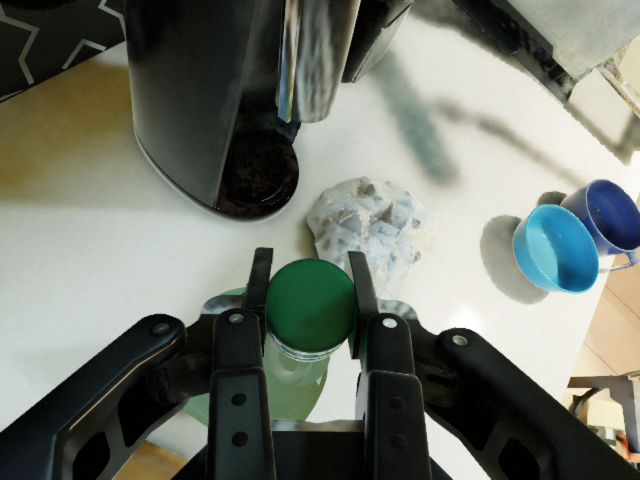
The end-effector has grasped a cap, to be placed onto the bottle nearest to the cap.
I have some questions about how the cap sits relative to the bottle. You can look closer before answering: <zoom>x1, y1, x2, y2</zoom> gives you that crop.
<zoom>200, 180, 410, 390</zoom>
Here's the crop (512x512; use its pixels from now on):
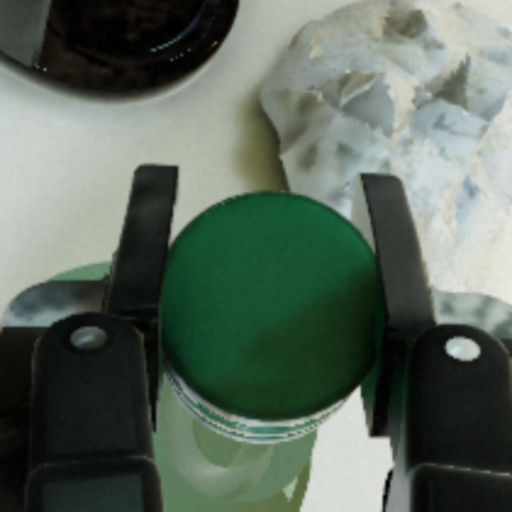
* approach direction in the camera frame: [-0.34, 0.33, 0.88]
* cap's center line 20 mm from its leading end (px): (271, 305)
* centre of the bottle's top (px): (241, 414)
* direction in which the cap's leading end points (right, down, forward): [-0.08, 0.40, 0.91]
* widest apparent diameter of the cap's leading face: 204 px
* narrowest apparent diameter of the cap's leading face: 201 px
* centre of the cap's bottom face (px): (262, 338)
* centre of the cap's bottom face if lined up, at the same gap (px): (250, 412)

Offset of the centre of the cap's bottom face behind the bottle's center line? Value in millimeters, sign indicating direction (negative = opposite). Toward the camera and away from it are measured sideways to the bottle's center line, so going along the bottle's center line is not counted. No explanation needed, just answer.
6

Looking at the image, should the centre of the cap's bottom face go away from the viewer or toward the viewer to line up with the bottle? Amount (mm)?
toward, 6 mm
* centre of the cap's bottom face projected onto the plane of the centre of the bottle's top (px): (253, 343)

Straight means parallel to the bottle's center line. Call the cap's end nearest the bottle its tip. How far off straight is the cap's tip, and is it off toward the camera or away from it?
13°, away from the camera

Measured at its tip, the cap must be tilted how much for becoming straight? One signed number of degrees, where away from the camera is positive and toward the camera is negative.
-13°
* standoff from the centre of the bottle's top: 4 mm
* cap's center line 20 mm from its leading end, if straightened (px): (309, 315)

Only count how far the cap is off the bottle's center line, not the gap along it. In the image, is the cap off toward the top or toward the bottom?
Top

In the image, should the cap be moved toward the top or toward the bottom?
Bottom

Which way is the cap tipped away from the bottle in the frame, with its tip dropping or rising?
dropping

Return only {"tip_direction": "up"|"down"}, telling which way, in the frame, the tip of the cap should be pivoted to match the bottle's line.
{"tip_direction": "up"}
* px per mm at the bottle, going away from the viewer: 6.3
